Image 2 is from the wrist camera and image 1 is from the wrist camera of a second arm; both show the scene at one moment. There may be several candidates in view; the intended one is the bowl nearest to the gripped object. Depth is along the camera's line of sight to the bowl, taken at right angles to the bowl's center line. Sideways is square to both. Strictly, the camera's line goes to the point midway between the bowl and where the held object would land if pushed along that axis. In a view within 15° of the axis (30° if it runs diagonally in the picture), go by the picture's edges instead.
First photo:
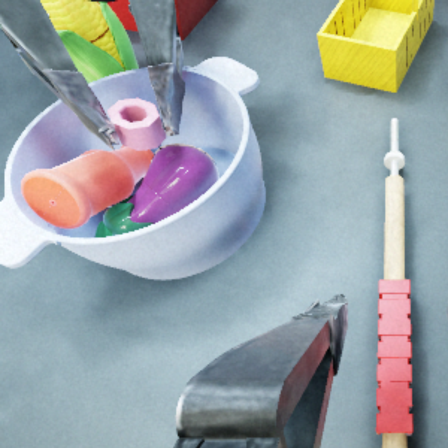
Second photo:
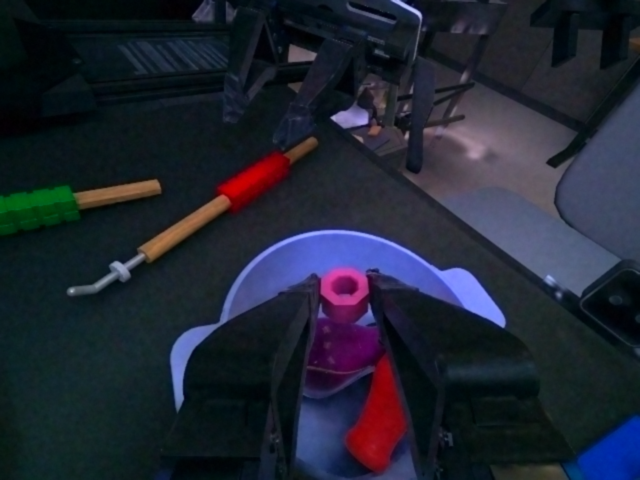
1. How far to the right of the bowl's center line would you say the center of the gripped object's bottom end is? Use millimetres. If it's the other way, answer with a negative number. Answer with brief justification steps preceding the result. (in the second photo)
Leading end at (344, 304), bowl at (359, 324)
Gap along the axis ≈ 5.8 mm
Pushed straight in, it lands at (341, 311)
Its miss has a component of 22.2 px left
Scale that way ≈ 2.25 px/mm
Offset = 22.2 / 2.25 = 9.9 mm
So: -9.9
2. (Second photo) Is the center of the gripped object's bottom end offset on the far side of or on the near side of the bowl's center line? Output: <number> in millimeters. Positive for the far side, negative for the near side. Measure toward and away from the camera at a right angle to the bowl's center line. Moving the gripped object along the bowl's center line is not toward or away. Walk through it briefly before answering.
The second photo: leading end at (344, 304), bowl at (359, 324)
The first photo: leading end at (142, 135), bowl at (131, 143)
Let g be the gap along the axis, d the offset away from the second photo's camera, and s the offset to the right in the second photo
s ≈ -9.9 mm
In the second photo it looks 4.4 mm out along the axis: 0.56 g + 0.83 d + 0.05 s = 4.4
In the first photo it looks 0.4 mm out along the axis: 0.82 g - 0.45 d + 0.35 s = 0.4
Solving: g = 5.8 mm, d = 2.0 mm
So: 2.0
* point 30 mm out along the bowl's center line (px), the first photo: (87, 90)
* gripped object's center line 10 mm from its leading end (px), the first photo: (135, 118)
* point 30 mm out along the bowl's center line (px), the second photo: (380, 285)
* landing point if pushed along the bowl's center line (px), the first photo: (149, 144)
